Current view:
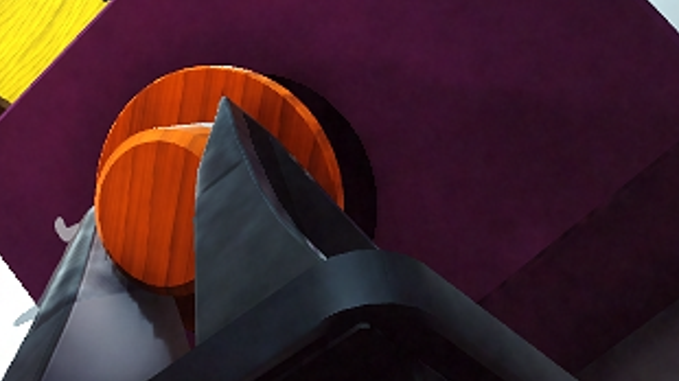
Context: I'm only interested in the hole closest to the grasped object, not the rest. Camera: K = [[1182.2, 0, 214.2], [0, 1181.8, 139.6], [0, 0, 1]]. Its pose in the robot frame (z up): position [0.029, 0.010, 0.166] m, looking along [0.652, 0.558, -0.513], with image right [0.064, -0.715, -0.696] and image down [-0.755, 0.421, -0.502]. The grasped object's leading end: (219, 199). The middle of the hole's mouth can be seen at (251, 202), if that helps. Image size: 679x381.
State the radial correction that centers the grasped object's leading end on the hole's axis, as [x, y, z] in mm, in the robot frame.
[-1.1, 0.0, -1.0]
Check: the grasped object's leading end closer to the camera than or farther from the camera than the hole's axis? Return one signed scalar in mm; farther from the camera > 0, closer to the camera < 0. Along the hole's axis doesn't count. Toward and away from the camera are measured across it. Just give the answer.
0
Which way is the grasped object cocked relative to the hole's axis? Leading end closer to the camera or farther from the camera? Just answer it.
closer
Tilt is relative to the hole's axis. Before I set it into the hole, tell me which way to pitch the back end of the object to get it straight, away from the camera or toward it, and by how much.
Toward the camera by 5°
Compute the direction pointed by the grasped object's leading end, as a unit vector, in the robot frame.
[0.66, 0.14, -0.74]
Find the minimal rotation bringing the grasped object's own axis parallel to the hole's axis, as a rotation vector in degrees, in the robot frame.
[4, -2, 3]
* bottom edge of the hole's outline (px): (285, 327)
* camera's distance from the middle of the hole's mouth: 16.9 cm
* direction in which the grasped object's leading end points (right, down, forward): [0.46, -0.06, 0.89]
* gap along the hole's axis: 10 mm
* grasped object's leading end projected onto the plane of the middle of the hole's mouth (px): (246, 192)
